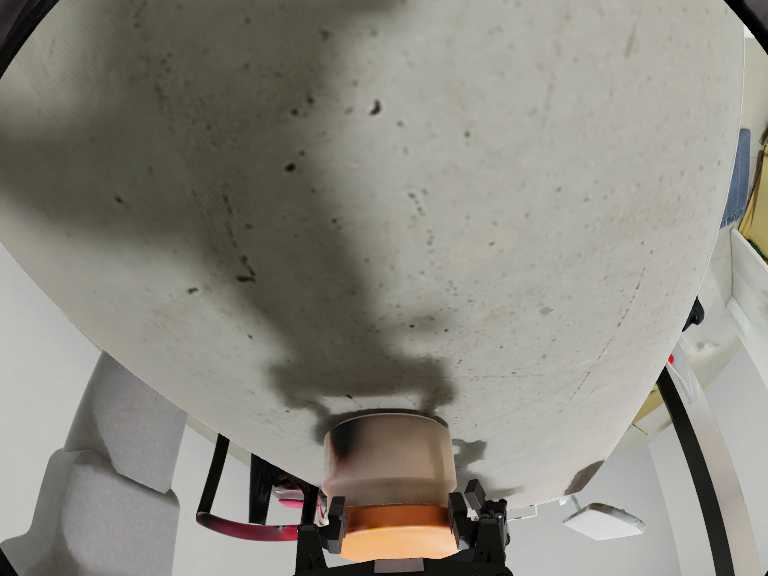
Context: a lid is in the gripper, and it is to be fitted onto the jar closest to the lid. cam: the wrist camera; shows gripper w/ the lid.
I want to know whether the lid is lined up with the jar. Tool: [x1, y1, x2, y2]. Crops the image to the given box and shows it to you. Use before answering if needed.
[260, 286, 550, 576]
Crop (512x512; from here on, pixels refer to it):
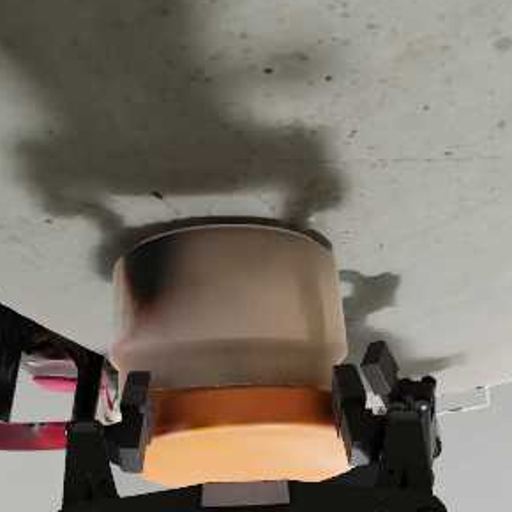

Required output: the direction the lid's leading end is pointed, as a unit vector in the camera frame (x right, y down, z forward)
[-0.02, -0.52, 0.85]

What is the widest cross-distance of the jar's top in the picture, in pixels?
223 px

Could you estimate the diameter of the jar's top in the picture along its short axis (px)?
33 px

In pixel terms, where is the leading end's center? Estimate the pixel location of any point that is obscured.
(246, 432)

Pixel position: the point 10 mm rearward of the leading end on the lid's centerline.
(247, 456)

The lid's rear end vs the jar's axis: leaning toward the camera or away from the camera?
toward

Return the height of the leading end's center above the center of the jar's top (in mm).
12 mm

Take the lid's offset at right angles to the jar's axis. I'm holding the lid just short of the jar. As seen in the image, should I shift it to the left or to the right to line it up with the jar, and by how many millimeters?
To the left, 6 mm

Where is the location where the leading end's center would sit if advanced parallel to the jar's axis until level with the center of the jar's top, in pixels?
(245, 402)

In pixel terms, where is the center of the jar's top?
(229, 403)

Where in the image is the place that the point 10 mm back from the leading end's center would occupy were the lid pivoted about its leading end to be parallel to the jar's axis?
(247, 457)
